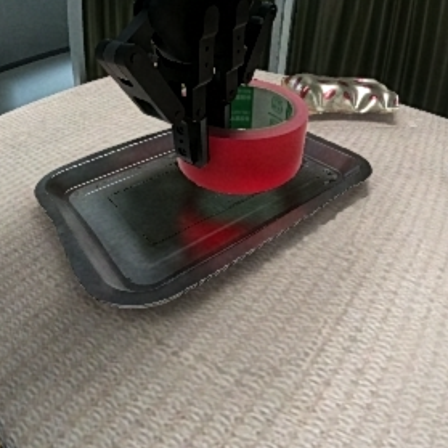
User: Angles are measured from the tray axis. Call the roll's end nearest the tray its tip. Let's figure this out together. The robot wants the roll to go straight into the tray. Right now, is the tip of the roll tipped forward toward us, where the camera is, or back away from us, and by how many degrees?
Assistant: Back away from us, 9 degrees.
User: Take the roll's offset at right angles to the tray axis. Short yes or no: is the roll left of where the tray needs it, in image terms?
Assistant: No
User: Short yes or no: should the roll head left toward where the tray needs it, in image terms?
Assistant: Yes
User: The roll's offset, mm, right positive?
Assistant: 26.6 mm
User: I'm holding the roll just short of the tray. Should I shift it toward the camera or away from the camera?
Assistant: I should shift it toward the camera.
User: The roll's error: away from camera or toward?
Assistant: Away from the camera.
